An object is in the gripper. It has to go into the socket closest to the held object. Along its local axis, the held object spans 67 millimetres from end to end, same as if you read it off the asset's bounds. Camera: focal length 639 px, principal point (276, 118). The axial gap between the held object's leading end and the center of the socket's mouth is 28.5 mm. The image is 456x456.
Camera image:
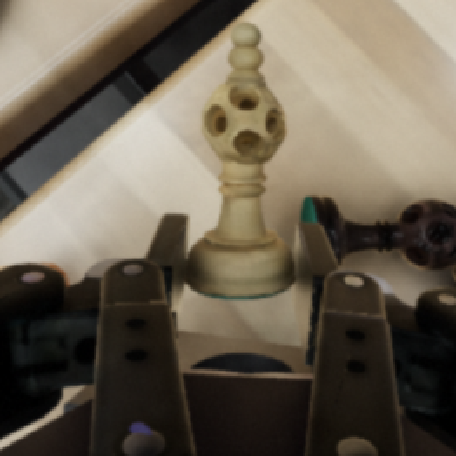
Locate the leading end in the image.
(240, 281)

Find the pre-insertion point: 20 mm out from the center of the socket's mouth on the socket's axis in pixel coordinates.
(241, 307)

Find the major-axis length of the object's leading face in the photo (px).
111 px

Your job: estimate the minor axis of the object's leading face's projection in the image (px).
39 px

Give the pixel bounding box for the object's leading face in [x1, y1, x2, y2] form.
[184, 263, 296, 302]

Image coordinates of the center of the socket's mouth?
(240, 378)

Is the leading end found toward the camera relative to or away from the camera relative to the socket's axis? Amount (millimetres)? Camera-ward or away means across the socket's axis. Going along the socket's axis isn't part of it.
Toward, 3.9 mm
